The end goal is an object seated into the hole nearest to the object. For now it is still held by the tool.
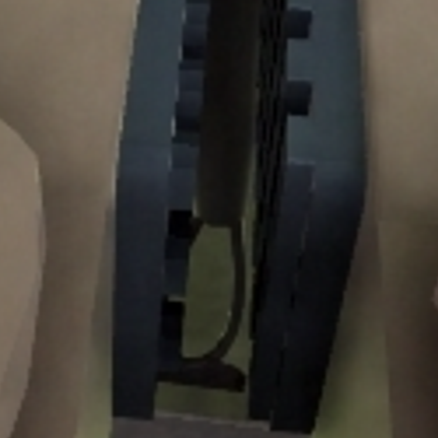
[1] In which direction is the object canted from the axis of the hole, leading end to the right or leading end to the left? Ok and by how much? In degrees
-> 0°

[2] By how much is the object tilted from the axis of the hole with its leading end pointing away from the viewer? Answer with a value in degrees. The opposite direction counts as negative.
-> 3

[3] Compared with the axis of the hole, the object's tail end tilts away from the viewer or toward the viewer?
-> toward

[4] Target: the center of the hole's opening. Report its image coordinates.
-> (194, 371)

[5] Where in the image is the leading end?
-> (187, 367)

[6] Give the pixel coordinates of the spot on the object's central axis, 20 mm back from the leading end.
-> (207, 237)

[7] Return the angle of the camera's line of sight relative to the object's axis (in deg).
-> 38°

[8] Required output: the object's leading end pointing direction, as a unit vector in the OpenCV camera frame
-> [-0.10, 0.84, 0.53]

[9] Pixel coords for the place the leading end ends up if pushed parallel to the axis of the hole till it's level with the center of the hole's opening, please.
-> (186, 370)

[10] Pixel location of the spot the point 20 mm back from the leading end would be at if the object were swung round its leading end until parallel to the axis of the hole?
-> (210, 230)
